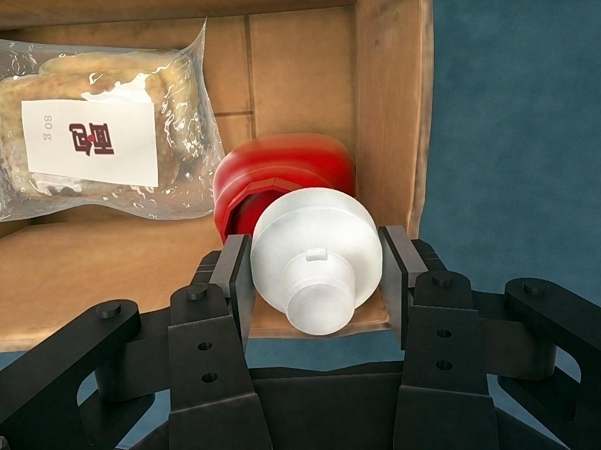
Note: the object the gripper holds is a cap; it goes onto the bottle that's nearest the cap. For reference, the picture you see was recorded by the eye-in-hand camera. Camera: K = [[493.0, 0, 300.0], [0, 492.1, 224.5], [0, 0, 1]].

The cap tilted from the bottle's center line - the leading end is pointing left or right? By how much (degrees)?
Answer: 4° left

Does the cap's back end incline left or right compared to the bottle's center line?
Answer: right
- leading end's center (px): (315, 243)
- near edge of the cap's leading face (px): (324, 187)
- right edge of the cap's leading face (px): (376, 249)

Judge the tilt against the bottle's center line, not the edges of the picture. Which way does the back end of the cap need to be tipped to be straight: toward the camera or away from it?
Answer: The back end needs to be tipped toward the camera.

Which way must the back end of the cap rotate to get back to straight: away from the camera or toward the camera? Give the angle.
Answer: Toward the camera, 11°
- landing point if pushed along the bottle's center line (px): (315, 237)
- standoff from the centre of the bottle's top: 6.2 mm
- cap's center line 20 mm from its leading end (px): (317, 277)
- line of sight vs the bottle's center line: 19°
